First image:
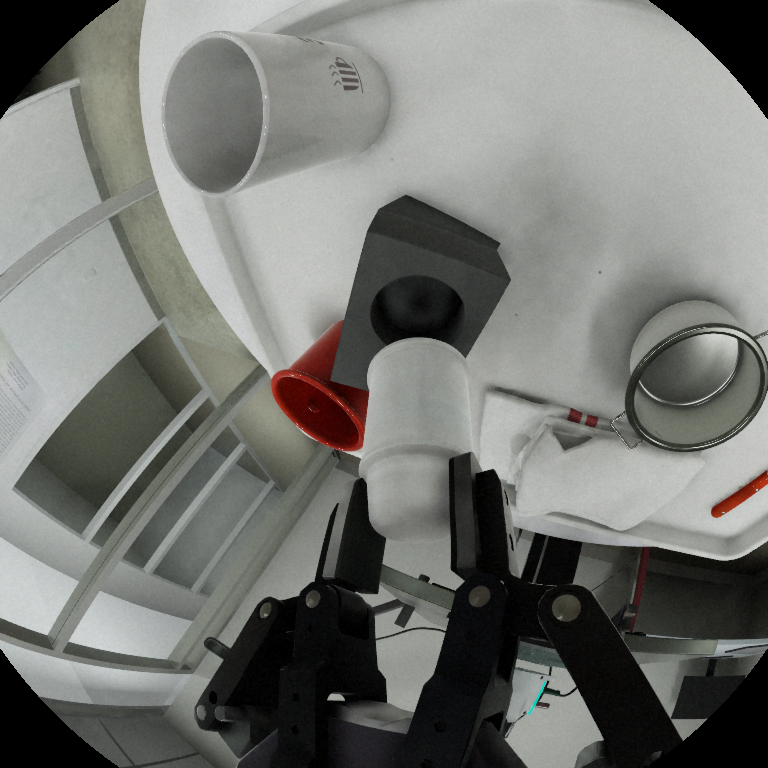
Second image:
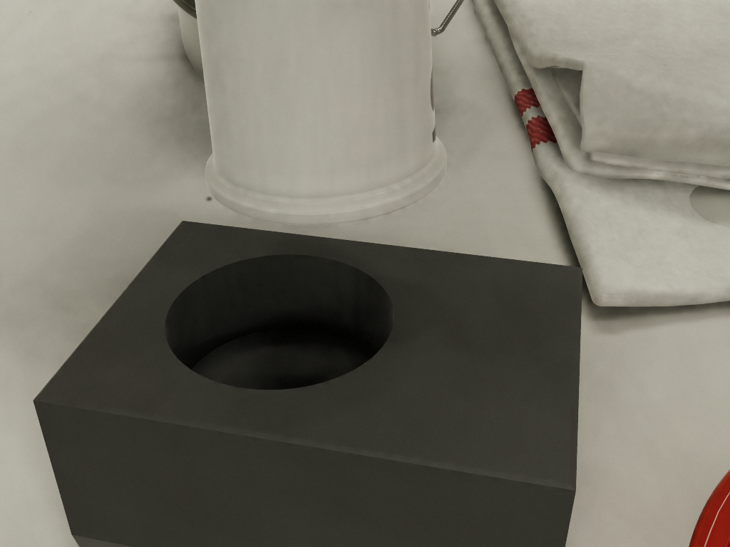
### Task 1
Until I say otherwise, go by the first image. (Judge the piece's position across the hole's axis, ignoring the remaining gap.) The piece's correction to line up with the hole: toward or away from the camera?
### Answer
Toward

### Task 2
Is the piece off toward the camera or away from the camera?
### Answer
away from the camera

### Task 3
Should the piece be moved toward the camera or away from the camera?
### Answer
toward the camera

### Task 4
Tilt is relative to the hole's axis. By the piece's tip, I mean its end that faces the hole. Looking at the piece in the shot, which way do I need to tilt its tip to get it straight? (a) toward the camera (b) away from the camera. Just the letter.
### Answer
a

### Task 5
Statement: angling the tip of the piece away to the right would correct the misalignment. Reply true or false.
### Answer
true

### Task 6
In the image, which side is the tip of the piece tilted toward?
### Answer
Left

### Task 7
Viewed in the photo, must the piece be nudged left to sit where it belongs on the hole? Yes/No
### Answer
Yes

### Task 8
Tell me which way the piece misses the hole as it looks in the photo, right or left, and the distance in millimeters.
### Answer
Right, 2.2 millimeters

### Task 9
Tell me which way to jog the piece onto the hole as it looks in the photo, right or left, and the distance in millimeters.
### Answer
Left, 2.2 millimeters
